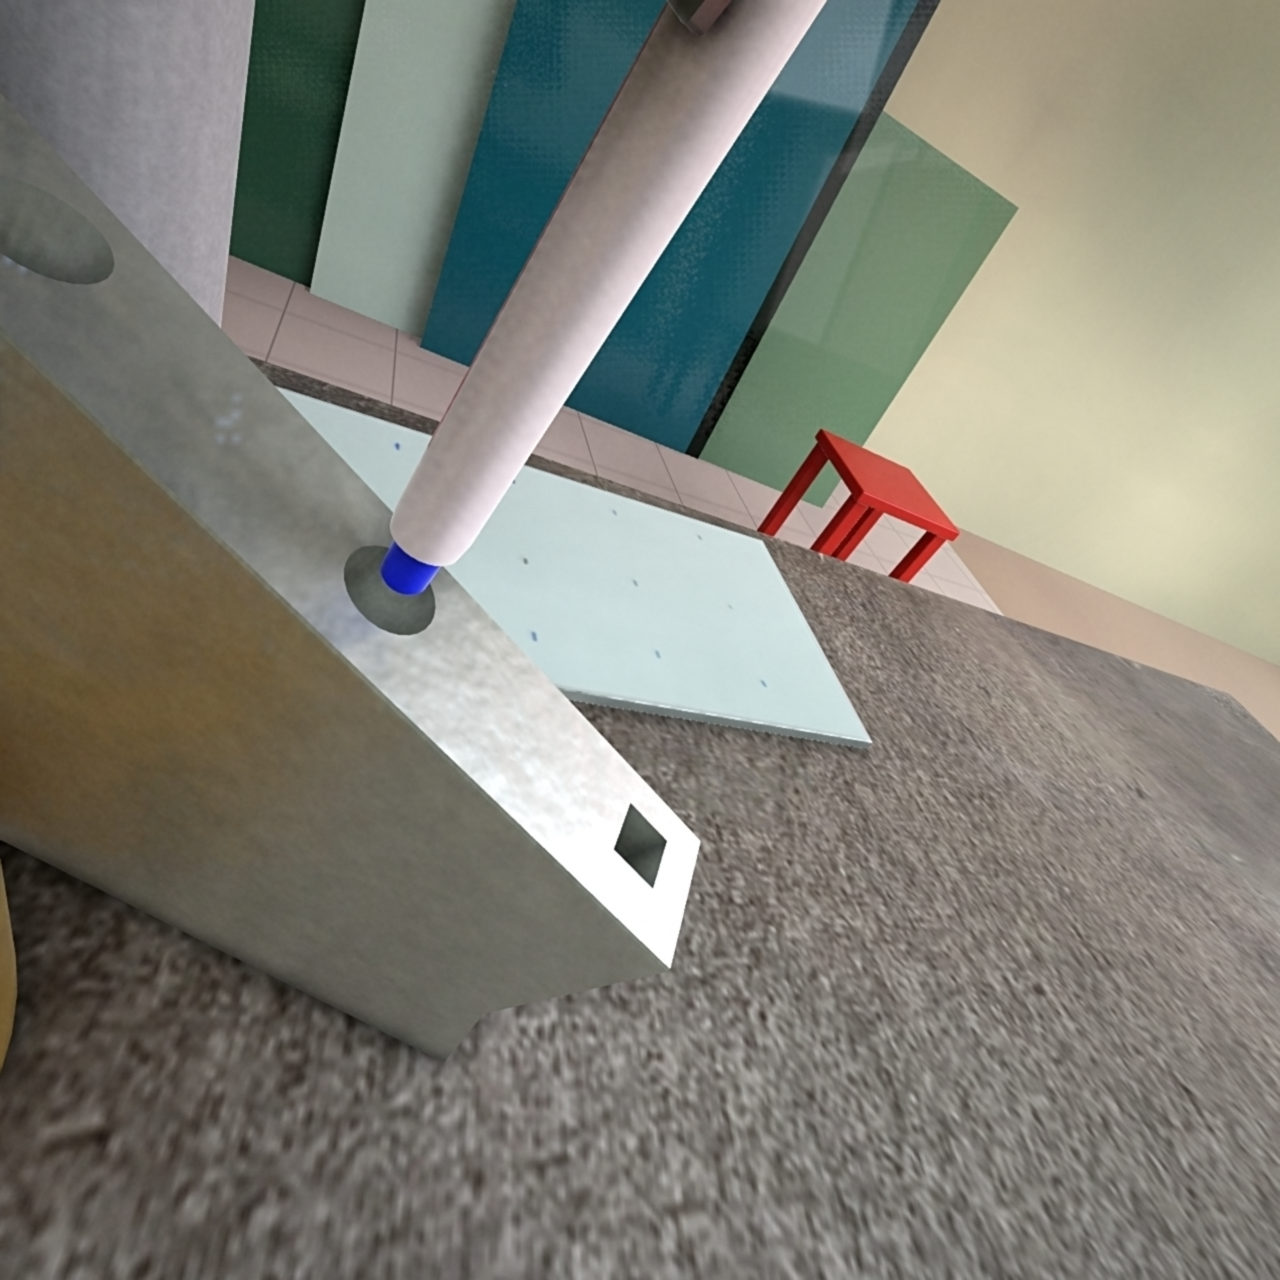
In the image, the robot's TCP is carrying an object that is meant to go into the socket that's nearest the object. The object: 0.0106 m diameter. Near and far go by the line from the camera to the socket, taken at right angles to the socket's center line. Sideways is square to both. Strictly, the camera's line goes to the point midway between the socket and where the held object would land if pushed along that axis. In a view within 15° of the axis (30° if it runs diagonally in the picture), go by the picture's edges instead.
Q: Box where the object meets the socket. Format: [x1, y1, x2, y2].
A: [210, 210, 650, 650]
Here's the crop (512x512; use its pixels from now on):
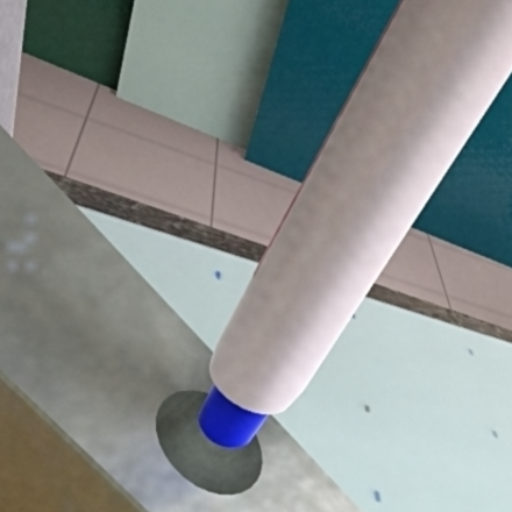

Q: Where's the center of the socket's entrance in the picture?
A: x=211, y=441

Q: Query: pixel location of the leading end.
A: x=223, y=430

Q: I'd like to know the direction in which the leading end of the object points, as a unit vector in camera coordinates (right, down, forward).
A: [-0.57, 0.60, 0.56]

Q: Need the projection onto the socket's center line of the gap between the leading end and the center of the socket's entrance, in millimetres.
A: 1

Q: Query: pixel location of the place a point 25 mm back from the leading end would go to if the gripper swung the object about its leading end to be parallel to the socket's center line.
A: x=357, y=317

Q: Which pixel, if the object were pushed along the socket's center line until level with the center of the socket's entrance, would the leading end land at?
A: x=218, y=434

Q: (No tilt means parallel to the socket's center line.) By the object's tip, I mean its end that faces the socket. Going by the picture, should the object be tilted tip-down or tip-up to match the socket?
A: tip-up

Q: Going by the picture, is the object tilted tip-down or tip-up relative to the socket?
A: tip-down

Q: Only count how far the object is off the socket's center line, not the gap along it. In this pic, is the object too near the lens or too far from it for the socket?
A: Too far

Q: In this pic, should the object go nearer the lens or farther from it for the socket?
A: Nearer
